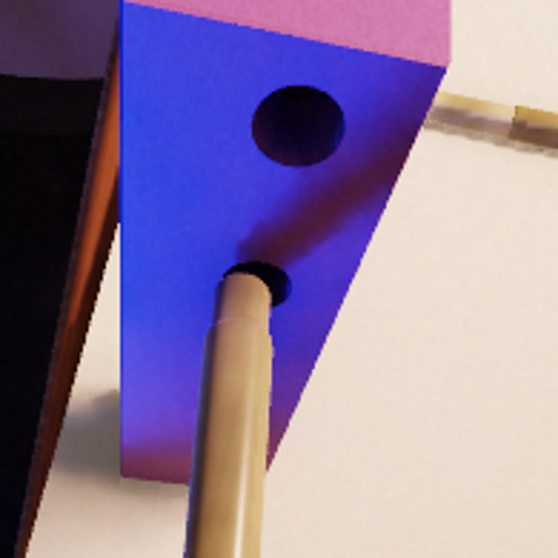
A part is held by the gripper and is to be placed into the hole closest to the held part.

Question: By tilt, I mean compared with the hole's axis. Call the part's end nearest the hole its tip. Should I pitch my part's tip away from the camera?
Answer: No.

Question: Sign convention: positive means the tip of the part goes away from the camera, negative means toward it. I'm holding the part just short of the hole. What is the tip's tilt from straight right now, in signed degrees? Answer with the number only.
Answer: 7

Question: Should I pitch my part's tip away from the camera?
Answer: No.

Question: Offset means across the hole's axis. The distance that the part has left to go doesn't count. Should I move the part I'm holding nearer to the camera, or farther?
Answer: I should move it farther.

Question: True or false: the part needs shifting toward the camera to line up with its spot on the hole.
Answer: False

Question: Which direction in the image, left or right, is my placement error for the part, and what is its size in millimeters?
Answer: Left, 2.2 mm
